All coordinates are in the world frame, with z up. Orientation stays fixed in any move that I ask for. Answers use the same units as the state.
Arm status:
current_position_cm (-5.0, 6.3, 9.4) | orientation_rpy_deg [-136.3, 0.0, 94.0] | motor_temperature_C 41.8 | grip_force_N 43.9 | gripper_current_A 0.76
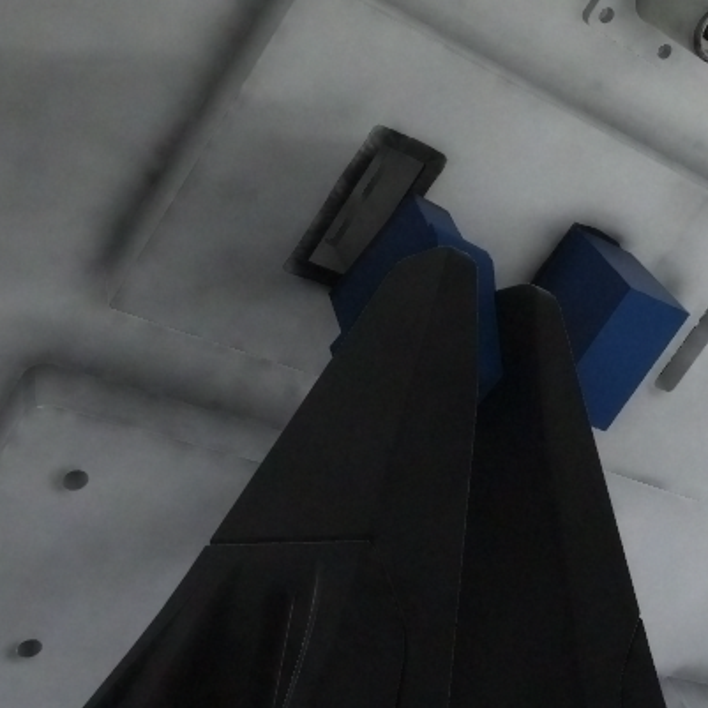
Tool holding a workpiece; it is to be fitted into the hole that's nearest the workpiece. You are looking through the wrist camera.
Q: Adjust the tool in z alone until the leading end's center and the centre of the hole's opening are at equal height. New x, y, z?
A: (-5.0, 6.3, 9.0)
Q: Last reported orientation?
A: [-136.3, 0.0, 94.0]
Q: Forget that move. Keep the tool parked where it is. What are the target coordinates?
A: (-5.0, 6.3, 9.4)
